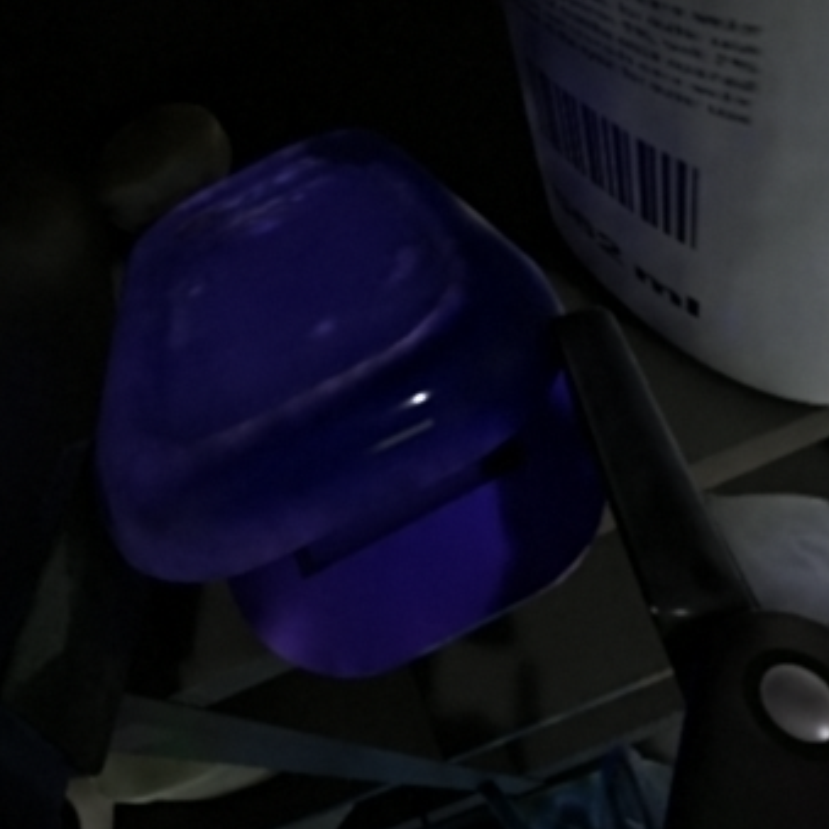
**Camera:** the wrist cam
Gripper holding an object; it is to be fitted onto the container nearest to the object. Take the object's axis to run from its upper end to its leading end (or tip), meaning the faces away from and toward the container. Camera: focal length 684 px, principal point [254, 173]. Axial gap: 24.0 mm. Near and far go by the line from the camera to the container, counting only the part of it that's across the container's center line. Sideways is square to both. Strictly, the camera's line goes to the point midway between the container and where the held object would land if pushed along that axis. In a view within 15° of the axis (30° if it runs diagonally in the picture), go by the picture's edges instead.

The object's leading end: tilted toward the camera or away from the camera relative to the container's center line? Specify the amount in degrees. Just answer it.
Toward, 23°

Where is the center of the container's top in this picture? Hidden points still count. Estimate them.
[332, 348]

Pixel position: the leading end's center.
[289, 294]

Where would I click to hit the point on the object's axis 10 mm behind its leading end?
[266, 252]

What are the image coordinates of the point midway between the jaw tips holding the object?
[327, 383]

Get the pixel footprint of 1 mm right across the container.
4.7

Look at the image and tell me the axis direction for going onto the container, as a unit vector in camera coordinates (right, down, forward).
[0.40, 0.62, 0.67]

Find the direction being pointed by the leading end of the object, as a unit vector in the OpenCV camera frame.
[0.45, 0.84, 0.31]

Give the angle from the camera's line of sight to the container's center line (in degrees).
32°

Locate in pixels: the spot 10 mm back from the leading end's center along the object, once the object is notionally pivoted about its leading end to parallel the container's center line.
[269, 266]

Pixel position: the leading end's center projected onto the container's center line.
[291, 291]

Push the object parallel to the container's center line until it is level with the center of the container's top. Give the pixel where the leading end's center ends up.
[331, 350]
